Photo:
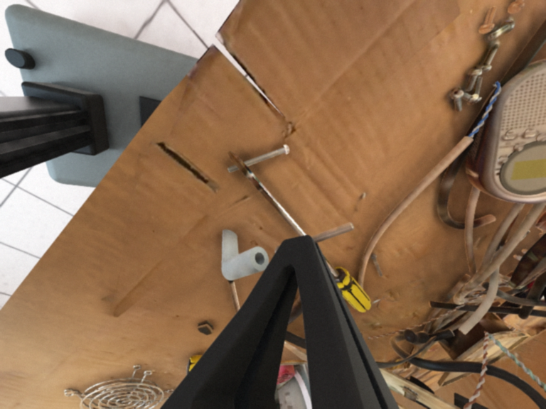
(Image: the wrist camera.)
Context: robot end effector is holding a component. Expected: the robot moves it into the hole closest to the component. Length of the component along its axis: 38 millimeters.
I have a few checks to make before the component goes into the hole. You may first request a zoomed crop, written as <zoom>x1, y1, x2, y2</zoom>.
<zoom>230, 180, 350, 300</zoom>
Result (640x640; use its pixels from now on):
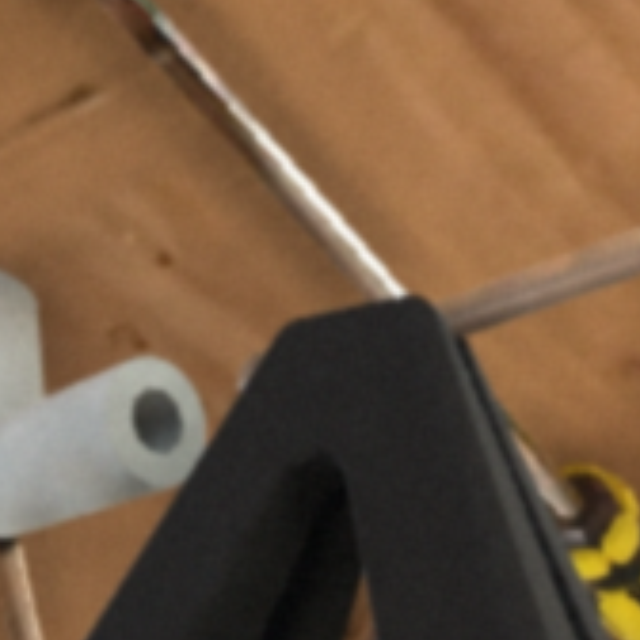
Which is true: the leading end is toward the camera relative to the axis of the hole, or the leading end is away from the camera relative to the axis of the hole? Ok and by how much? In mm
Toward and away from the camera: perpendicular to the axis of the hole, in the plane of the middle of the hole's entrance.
0.1 mm toward
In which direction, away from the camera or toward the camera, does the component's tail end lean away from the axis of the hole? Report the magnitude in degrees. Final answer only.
14° away
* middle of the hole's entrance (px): (157, 420)
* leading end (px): (247, 391)
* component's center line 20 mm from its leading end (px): (445, 319)
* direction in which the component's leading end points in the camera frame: [-0.81, 0.41, 0.42]
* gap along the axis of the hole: 12.7 mm
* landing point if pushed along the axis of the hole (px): (158, 424)
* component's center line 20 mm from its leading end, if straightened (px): (421, 327)
